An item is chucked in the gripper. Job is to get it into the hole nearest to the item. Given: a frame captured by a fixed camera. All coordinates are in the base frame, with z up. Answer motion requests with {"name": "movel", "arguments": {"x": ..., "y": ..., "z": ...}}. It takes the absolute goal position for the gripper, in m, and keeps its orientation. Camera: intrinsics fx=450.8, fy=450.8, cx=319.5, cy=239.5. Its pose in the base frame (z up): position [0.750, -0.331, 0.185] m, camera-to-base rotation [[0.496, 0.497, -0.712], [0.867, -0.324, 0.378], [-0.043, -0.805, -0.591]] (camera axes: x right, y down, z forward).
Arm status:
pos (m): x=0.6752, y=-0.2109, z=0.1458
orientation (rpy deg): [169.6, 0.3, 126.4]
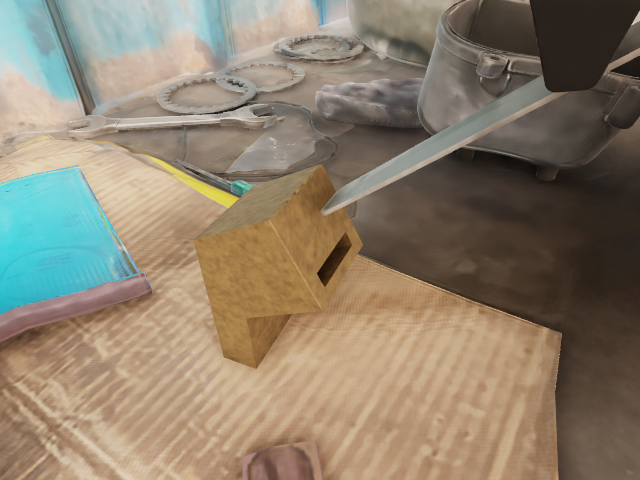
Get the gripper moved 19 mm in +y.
{"name": "movel", "arguments": {"x": 0.6752, "y": -0.1919, "z": 0.1458}}
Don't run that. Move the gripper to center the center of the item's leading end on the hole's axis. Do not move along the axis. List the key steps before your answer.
Now at x=0.6752, y=-0.2109, z=0.1458
Move by x=0.0130, y=-0.0026, z=-0.0183
x: 0.6752 + 0.0130 = 0.6882
y: -0.2109 - 0.0026 = -0.2135
z: 0.1458 - 0.0183 = 0.1275
Final answer: {"name": "movel", "arguments": {"x": 0.6882, "y": -0.2135, "z": 0.1275}}
